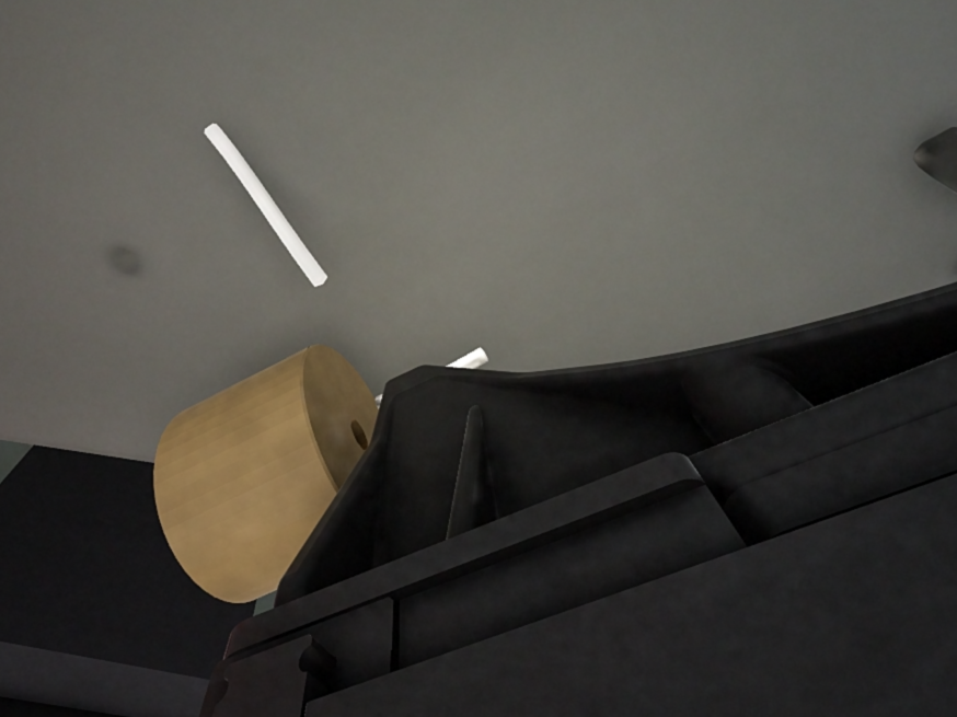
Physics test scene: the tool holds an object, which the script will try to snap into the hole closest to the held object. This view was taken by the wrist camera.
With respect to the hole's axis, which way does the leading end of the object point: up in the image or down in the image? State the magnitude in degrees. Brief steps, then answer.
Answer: Leading end at (378, 403)
30 mm back along its center line: (479, 357)
If it were straight, that would be at (479, 354)
The difference has a component of 1.8 px down in the image
At about 3.96 px/mm, that's 1.8 / 3.96 = 0.5 mm
Its back end leans asin(0.5 / 30) = 1° that way, so its leading end points up in the image
Answer: Up, 1°
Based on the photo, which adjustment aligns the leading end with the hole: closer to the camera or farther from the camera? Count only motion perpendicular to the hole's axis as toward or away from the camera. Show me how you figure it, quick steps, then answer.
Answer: Leading end at (378, 403), hole at (359, 434)
Gap along the axis ≈ 7.5 mm
Pushed straight in, it lands at (353, 415)
Its miss has a component of 2.3 px farther from the camera
Scale that way ≈ 1.33 px/mm
Offset = 2.3 / 1.33 = 1.7 mm
Answer: Closer
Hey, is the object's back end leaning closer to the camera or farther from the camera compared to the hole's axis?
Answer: Closer
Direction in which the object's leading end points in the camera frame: [-0.87, 0.44, 0.23]
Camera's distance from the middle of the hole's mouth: 14.2 cm
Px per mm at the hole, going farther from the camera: 1.4
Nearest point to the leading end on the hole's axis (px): (384, 422)
